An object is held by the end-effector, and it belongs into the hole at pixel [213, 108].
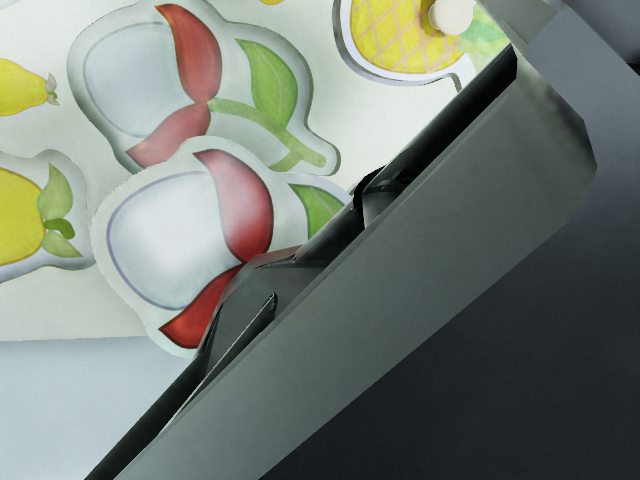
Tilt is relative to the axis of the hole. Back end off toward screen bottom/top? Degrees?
Toward screen top, 5°
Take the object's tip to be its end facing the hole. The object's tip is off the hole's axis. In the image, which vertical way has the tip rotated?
Down
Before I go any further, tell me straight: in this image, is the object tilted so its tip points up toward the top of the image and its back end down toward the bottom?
No
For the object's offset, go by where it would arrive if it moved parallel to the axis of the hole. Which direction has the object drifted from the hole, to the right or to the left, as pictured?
It has drifted to the right.
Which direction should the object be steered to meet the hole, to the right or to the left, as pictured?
It should be steered to the left.
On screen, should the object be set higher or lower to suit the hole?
higher
